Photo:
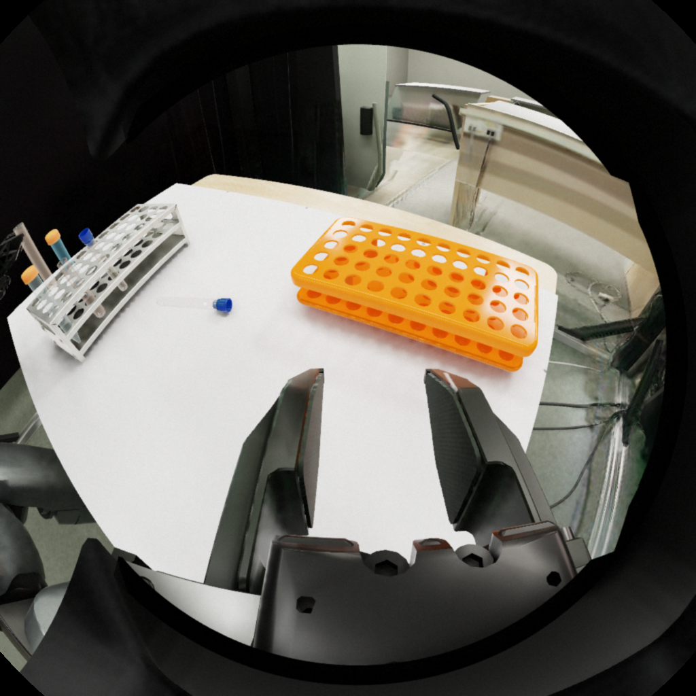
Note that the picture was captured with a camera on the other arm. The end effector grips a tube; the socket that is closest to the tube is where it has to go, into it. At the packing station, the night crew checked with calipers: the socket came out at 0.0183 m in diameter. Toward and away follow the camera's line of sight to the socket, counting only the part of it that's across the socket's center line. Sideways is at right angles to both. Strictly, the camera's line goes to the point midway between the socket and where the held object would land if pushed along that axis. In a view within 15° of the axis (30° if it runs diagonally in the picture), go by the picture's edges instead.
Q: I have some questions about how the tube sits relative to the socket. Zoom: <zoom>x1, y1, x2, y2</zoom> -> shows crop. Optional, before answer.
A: <zoom>0, 220, 100, 320</zoom>
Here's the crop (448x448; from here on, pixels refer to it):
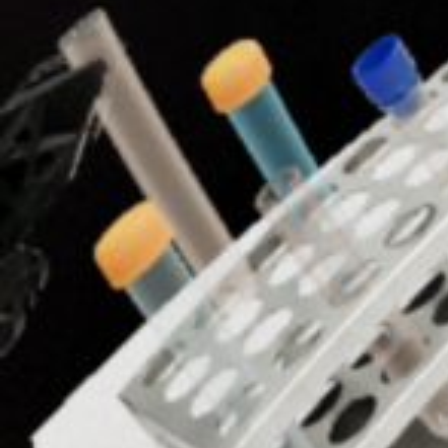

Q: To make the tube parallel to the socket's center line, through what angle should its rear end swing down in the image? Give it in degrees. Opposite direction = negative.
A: 2

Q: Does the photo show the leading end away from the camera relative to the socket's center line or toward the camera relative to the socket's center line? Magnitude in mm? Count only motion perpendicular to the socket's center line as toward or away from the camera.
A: Can't tell exactly from this view: probably between 7 mm toward and 5 mm away. I'd look again from closer, or from another side.
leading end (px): [246, 307]
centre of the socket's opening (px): [239, 318]
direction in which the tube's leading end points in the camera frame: [0.02, 0.63, 0.78]
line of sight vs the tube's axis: 70°
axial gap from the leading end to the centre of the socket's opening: 2 mm
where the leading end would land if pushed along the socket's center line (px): [251, 313]
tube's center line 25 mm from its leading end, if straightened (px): [202, 243]
